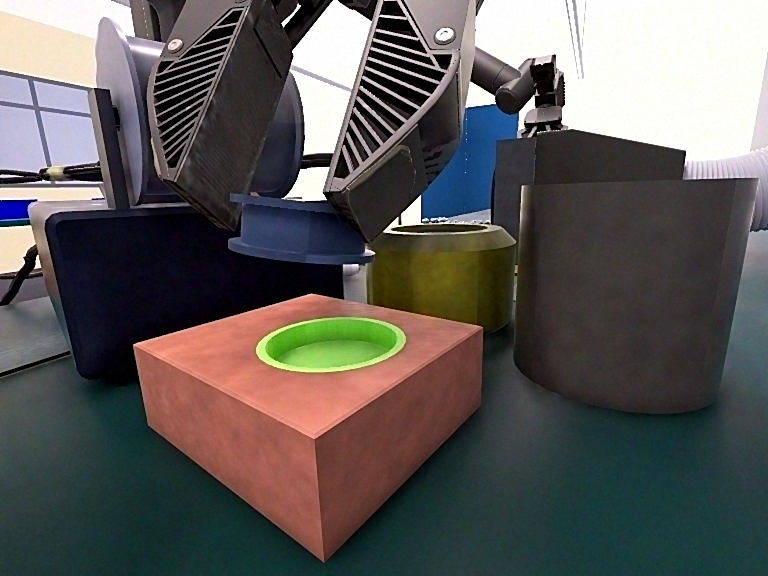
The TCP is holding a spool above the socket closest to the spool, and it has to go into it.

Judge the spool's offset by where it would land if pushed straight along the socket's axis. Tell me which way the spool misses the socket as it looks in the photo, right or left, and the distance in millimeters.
Left, 6.8 millimeters

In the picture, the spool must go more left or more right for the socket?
More right

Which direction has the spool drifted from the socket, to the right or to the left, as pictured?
It has drifted to the left.

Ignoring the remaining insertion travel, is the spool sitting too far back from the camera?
No.

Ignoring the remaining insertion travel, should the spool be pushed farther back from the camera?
Yes.

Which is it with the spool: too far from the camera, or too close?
Too close to the camera, 10.3 mm.

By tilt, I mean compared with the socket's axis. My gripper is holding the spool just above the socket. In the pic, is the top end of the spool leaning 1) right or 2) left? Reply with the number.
1
